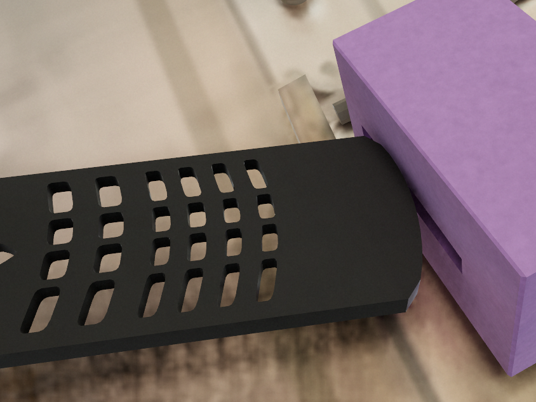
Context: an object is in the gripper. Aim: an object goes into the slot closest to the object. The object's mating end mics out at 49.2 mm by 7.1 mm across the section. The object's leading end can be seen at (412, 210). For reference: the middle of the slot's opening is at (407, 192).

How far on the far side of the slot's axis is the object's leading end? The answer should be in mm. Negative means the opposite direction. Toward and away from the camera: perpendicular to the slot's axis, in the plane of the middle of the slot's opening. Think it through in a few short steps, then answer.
Leading end at (412, 210), slot at (407, 192)
Gap along the axis ≈ 3.4 mm
Pushed straight in, it lands at (424, 204)
Its miss has a component of 9.0 px toward the camera
Scale that way ≈ 0.92 px/mm
Offset = 9.0 / 0.92 = 9.8 mm
Answer: -9.8

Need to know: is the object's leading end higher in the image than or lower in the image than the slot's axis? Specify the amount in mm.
4.7 mm lower

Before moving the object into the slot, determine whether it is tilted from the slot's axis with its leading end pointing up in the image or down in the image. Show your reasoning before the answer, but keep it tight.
Leading end at (412, 210)
50 mm back along its center line: (211, 236)
If it were straight, that would be at (231, 306)
The difference has a component of 71.1 px up in the image
At about 4.17 px/mm, that's 71.1 / 4.17 = 17.1 mm
Its tail end leans asin(17.1 / 50) = 20° that way, so its leading end points down in the image
Answer: down

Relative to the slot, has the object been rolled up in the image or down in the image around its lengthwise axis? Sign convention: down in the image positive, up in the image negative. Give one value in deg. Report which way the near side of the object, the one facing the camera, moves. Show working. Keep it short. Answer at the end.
Across its leading end, its midline runs from (399, 170) to (426, 256)
Matched to the slot, that would run from (399, 170) to (426, 256)
So it's rolled about 0°
Answer: 0
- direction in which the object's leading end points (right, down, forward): [0.99, -0.12, 0.08]
